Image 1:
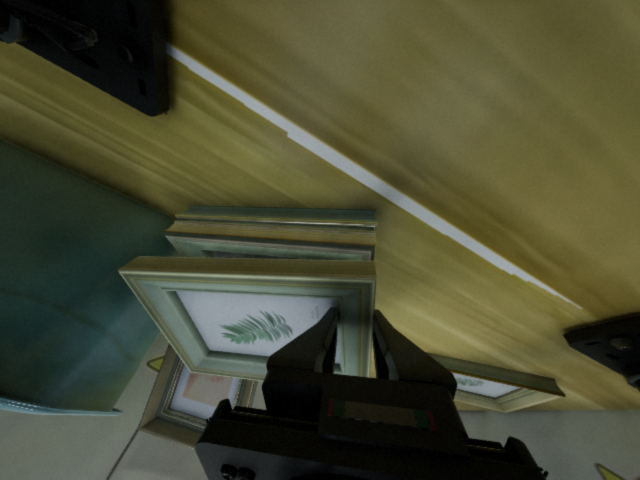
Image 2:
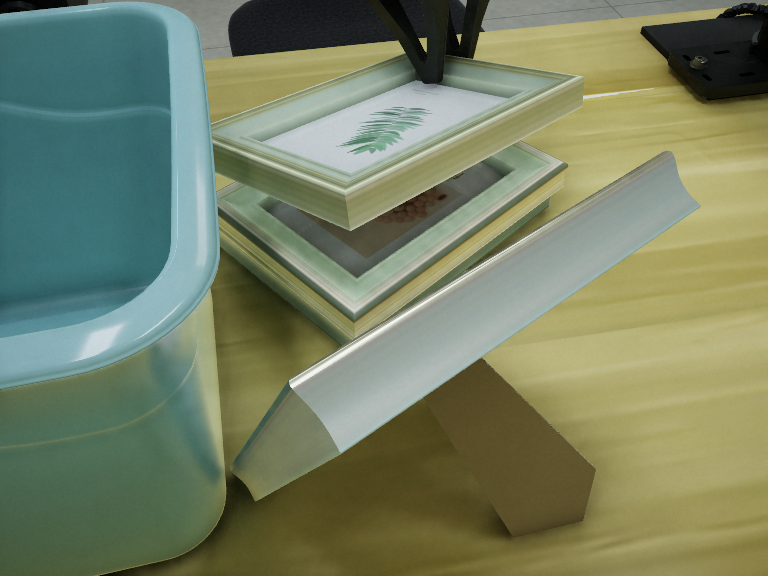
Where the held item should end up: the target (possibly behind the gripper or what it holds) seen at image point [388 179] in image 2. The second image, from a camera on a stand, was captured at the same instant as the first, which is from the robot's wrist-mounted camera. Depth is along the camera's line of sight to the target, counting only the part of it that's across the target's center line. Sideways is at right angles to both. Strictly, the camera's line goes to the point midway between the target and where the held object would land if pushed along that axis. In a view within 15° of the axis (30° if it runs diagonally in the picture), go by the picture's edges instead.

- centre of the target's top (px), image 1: (276, 290)
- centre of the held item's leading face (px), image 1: (264, 320)
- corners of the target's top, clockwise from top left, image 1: (162, 234), (373, 249), (367, 335), (225, 311)
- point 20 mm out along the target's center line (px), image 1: (268, 307)
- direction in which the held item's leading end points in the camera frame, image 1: [0.15, -0.51, 0.85]
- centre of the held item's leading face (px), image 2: (390, 135)
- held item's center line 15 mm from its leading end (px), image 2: (388, 111)
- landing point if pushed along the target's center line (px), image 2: (391, 178)
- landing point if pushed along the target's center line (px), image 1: (277, 290)
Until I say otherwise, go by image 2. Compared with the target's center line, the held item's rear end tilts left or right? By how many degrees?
left, 5°
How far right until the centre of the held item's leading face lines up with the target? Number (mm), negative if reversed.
-1.5
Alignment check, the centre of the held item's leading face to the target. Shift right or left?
left
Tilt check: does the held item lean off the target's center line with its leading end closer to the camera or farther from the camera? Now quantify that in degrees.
closer, 13°
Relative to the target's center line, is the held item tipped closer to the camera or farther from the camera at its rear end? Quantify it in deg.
farther, 13°
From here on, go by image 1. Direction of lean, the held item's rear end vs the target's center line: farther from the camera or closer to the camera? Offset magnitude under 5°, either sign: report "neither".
closer
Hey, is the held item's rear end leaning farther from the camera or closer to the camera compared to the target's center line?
closer
